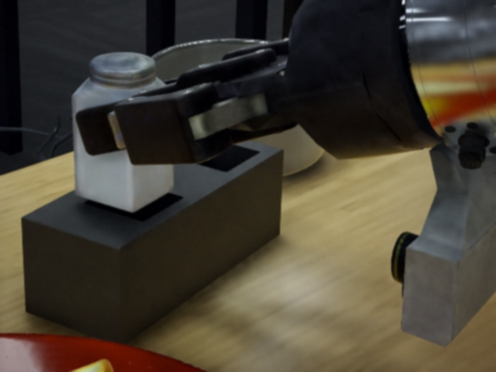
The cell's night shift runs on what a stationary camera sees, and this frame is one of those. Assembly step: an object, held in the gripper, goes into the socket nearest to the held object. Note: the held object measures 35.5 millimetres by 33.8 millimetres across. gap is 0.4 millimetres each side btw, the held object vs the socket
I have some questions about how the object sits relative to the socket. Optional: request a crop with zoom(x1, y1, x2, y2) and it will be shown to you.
zoom(0, 10, 240, 250)
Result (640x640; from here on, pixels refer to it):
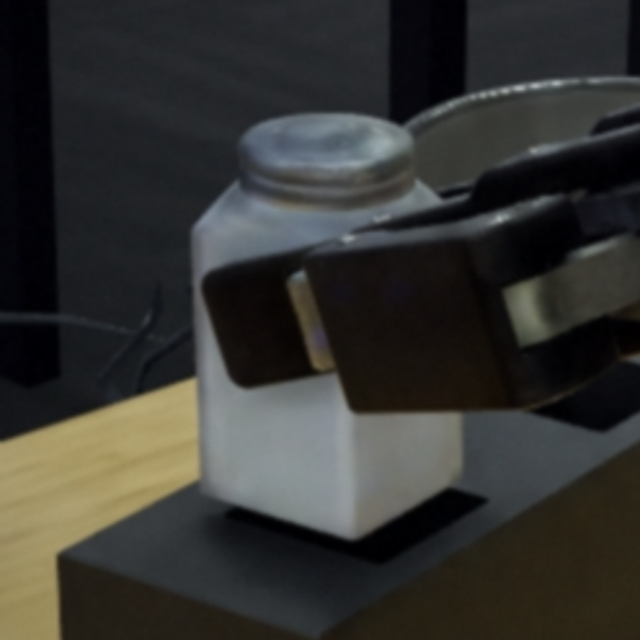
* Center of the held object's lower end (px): (332, 487)
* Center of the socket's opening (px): (357, 507)
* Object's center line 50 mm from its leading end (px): (328, 228)
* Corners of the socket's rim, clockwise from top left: (220, 515), (335, 453), (492, 499), (381, 565)
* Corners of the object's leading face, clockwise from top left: (197, 495), (311, 434), (465, 479), (354, 543)
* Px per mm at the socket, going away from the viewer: 2.3
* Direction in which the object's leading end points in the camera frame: [-0.03, 0.91, 0.41]
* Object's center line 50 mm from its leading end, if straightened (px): (330, 229)
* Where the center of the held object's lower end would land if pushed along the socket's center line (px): (332, 510)
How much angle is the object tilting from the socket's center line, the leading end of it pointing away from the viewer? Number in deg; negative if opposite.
0
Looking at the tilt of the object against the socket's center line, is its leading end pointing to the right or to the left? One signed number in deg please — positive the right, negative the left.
0
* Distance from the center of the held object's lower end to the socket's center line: 0.5 cm
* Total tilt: 0°
